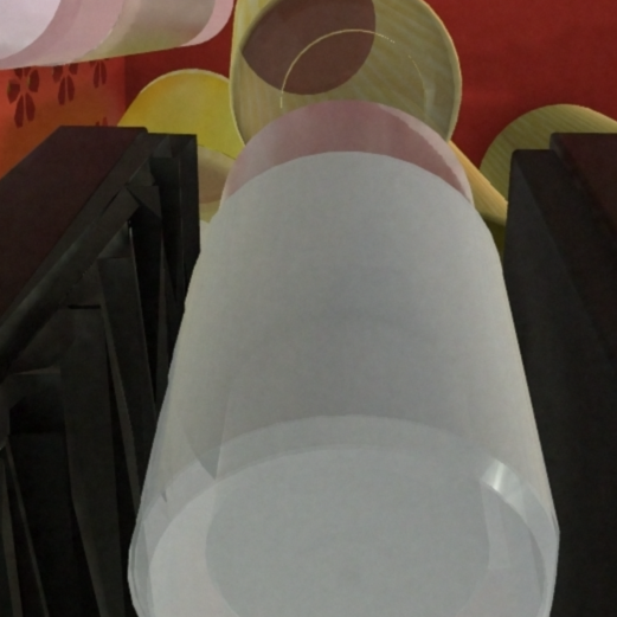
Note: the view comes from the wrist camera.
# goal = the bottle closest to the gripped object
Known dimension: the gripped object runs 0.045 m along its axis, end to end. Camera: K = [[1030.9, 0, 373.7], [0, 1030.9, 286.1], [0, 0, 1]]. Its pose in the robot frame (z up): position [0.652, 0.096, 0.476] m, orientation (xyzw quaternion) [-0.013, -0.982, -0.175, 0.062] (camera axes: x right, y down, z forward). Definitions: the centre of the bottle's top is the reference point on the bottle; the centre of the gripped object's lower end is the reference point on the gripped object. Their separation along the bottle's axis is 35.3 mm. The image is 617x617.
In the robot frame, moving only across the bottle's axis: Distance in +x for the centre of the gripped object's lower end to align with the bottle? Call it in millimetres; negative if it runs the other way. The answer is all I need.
-5

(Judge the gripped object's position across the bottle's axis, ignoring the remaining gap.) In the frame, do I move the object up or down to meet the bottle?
up

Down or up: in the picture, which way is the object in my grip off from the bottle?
down

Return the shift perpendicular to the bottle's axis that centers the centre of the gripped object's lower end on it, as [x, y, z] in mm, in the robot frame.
[-4.5, -3.9, 0.0]

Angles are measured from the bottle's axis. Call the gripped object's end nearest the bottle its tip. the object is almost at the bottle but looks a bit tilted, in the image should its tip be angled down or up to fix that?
its tip should be angled down.

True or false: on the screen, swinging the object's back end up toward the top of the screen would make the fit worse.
False

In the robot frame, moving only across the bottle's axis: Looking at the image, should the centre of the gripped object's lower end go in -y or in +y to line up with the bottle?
-y

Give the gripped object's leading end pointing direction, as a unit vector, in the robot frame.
[-0.10, -0.20, -0.97]

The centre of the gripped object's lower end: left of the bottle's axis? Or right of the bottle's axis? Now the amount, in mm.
5 mm left

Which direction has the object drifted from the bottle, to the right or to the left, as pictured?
It has drifted to the left.

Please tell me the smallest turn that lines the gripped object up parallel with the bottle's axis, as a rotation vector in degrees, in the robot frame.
[11, -6, 0]

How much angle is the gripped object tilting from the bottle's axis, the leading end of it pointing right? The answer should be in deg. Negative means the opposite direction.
5.8

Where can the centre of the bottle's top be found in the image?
(354, 105)

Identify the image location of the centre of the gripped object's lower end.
(347, 218)

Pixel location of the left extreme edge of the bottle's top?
(280, 107)

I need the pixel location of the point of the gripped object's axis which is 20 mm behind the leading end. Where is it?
(347, 342)

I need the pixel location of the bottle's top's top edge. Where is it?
(354, 30)

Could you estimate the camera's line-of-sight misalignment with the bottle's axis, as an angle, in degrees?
12.0

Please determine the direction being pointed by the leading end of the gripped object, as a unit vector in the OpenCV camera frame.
[-0.02, -0.53, 0.85]

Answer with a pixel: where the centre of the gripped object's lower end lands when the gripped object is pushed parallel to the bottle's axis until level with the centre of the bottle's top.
(318, 138)

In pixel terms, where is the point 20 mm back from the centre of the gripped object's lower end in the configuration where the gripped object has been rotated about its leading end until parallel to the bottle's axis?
(375, 294)

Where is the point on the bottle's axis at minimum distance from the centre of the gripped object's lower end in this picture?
(396, 175)
